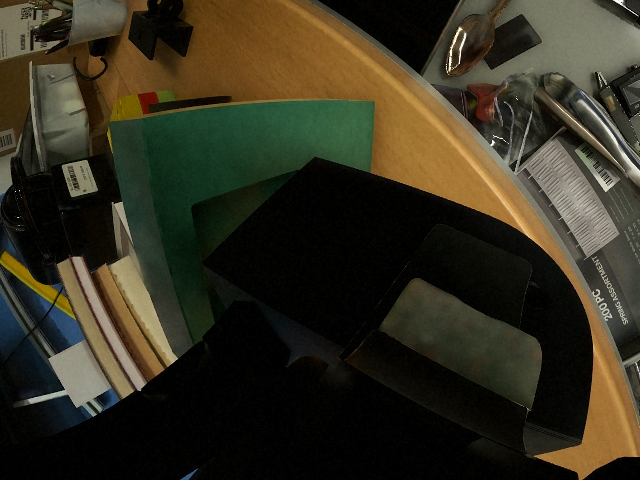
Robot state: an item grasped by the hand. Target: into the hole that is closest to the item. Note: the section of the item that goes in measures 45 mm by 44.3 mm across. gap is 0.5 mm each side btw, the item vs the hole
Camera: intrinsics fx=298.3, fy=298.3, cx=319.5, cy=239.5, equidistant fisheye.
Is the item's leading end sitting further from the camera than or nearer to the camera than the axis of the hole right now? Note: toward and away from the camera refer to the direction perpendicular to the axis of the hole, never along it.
Nearer

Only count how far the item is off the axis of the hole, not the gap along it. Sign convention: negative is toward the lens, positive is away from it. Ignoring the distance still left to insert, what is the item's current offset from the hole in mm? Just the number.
-9

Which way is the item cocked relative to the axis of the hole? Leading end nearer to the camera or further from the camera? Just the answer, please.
Nearer

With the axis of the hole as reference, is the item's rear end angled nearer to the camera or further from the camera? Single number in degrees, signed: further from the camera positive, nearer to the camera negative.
+10.3

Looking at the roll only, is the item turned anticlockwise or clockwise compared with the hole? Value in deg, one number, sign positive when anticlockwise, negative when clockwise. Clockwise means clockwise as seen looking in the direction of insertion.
+17.8

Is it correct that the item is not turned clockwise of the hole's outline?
Yes

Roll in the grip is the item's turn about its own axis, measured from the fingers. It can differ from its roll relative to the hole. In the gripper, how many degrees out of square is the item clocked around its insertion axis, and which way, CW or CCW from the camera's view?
6.6° CCW

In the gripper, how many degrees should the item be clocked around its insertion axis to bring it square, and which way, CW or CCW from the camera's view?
6.6° CW

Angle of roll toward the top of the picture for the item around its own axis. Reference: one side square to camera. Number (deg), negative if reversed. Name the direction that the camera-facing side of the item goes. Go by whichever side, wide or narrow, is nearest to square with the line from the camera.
+31.0
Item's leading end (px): (277, 257)
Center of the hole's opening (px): (257, 245)
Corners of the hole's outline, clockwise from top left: (189, 204), (299, 169), (300, 271), (216, 326)
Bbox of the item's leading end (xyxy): [198, 154, 319, 347]
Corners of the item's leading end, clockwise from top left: (198, 261), (312, 154), (319, 254), (248, 347)
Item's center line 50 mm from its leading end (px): (442, 329)
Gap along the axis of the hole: 17 mm
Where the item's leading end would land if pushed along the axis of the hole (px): (240, 239)
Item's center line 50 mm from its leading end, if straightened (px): (443, 330)
